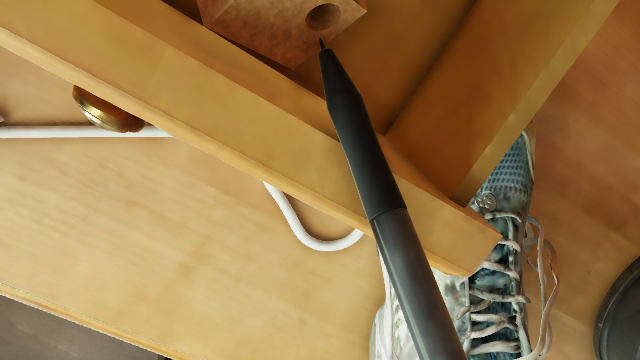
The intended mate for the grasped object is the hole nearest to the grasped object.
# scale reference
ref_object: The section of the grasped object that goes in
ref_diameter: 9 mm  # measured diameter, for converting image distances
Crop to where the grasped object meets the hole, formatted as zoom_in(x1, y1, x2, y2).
zoom_in(230, 0, 420, 190)
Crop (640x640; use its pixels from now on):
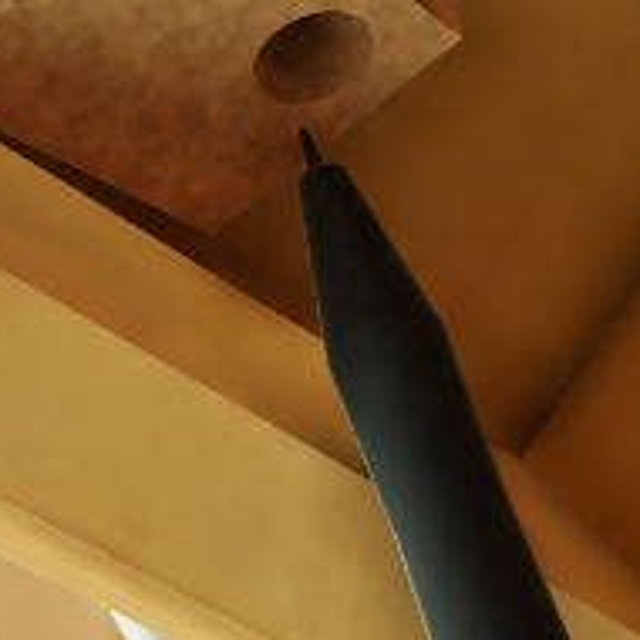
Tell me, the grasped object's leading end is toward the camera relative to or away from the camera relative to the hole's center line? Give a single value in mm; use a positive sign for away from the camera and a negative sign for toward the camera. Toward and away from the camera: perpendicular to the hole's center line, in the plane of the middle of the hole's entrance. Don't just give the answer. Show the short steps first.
Leading end at (301, 128), hole at (313, 58)
Gap along the axis ≈ 3.8 mm
Pushed straight in, it lands at (286, 90)
Its miss has a component of 18.9 px away from the camera
Scale that way ≈ 8.43 px/mm
Offset = 18.9 / 8.43 = 2.2 mm
Answer: +2.2
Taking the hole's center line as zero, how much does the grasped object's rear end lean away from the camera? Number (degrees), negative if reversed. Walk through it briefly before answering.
Leading end at (301, 128)
30 mm back along its center line: (434, 458)
If it were straight, that would be at (431, 458)
The difference has a component of 1.4 px away from the camera
At about 6.29 px/mm, that's 1.4 / 6.29 = 0.2 mm
Its rear end leans asin(0.2 / 30) = 0° that way
Answer: 0
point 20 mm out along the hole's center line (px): (398, 269)
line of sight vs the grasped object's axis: 54°
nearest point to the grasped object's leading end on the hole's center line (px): (329, 96)
